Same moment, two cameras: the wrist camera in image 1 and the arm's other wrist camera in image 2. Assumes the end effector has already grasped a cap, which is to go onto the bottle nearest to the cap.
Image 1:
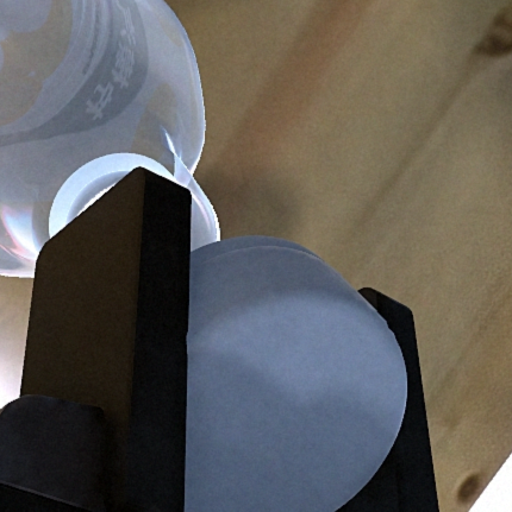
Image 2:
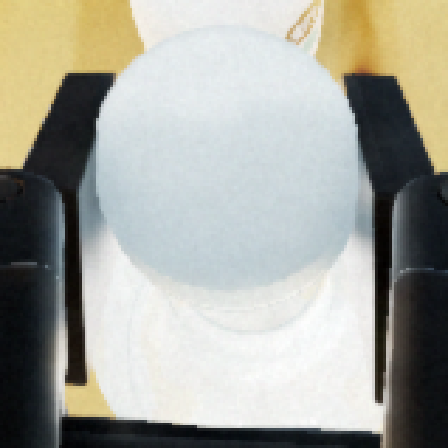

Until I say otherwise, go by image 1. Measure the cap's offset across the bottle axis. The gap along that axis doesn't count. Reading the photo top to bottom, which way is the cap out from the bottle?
Toward the top
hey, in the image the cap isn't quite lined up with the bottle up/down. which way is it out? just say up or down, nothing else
up
